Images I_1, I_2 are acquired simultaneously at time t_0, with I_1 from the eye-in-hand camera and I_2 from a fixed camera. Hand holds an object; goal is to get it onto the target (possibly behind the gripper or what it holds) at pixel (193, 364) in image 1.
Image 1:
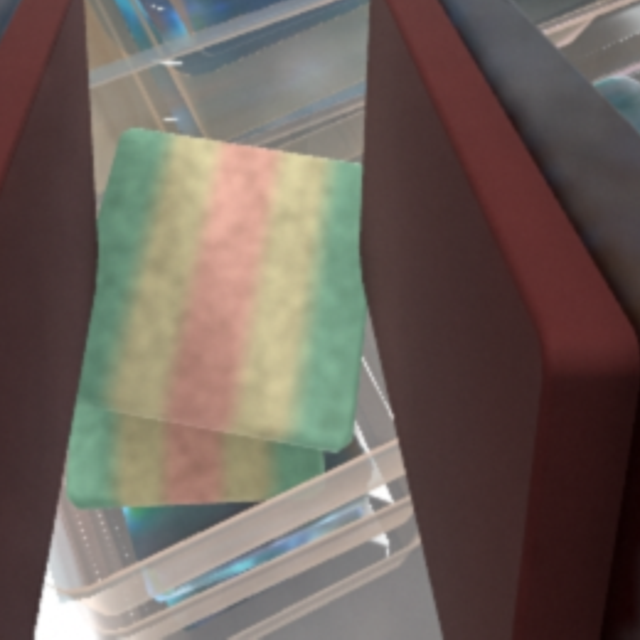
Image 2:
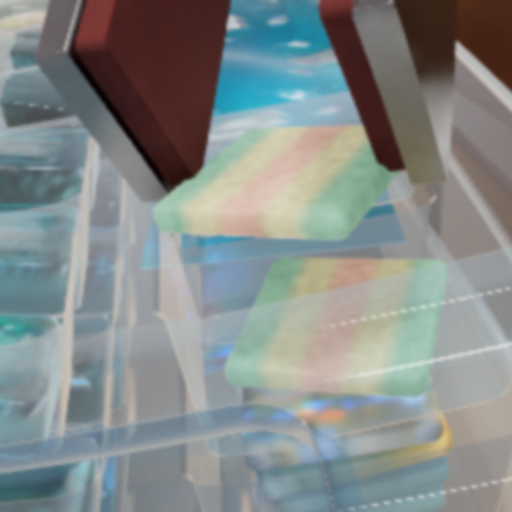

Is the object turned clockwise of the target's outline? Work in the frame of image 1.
Yes.

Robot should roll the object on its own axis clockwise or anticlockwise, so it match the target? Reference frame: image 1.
anticlockwise

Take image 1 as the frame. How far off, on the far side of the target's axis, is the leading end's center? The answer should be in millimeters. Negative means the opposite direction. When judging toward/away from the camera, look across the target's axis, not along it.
-0.7

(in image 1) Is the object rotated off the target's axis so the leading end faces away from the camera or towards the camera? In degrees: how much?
5° away

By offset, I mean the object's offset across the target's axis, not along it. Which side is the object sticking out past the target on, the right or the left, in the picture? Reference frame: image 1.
right

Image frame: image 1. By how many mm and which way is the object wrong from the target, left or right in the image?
3.8 mm right

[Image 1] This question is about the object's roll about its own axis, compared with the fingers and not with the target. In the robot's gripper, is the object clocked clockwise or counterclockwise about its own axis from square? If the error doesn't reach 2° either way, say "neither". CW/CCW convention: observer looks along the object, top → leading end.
clockwise

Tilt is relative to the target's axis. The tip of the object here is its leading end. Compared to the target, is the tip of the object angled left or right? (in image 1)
Left.

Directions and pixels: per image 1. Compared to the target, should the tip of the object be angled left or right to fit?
Right.

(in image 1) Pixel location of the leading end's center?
x=226, y=285

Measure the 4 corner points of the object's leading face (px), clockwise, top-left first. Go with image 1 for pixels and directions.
x=124, y=140, x=379, y=181, x=348, y=457, x=53, y=403

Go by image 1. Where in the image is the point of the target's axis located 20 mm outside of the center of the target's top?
x=166, y=249

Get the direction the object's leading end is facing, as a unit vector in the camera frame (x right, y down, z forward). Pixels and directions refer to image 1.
[-0.01, 0.58, 0.82]

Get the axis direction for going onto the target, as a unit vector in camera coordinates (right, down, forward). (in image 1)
[0.07, 0.63, 0.78]

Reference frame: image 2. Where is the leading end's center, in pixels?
x=293, y=190

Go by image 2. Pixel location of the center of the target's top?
x=342, y=309

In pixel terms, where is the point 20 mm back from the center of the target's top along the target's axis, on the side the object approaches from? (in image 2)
x=324, y=137

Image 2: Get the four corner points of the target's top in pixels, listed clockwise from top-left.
x=273, y=253, x=449, y=256, x=426, y=378, x=219, y=366

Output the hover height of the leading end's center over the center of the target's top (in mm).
14.2

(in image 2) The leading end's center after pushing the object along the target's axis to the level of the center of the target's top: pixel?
x=307, y=307

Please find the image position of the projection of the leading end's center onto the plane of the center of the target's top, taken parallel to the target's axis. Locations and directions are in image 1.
x=238, y=362

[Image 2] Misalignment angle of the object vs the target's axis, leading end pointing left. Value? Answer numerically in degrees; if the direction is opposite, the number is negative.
-3

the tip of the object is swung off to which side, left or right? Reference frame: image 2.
right

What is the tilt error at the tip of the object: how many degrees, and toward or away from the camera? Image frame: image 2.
5° toward the camera

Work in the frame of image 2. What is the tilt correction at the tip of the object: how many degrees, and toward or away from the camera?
5° away from the camera
